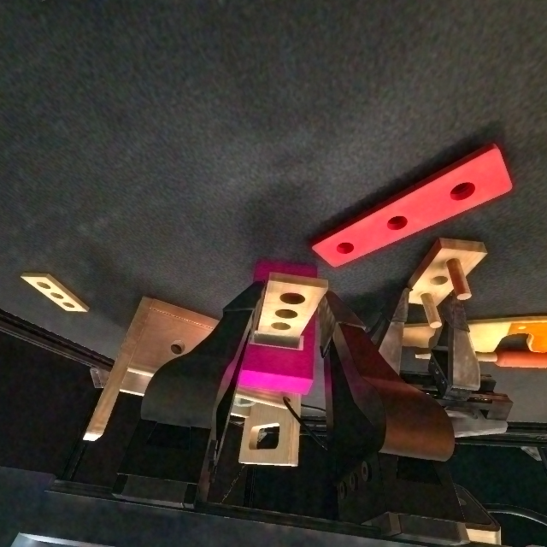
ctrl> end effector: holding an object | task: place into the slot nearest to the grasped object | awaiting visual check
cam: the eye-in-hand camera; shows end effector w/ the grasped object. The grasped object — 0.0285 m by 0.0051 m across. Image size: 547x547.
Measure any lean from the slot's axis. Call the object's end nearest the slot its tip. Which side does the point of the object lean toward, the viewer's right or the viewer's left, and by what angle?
The viewer's left, 6°
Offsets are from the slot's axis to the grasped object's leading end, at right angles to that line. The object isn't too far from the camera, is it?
Yes, it is.
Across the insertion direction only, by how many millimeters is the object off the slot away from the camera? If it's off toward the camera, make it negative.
+6 mm
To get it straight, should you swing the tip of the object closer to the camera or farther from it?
closer
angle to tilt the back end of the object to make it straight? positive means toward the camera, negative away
-5°
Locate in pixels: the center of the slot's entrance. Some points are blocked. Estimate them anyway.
(275, 339)
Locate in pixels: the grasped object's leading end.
(278, 330)
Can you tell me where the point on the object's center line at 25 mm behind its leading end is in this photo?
(284, 316)
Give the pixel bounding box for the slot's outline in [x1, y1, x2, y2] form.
[250, 330, 300, 349]
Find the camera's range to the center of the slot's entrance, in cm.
19.4 cm
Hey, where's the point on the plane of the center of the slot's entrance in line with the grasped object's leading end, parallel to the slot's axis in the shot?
(278, 331)
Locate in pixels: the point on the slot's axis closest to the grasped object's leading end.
(275, 338)
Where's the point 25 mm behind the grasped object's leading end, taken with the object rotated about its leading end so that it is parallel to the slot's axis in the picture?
(280, 312)
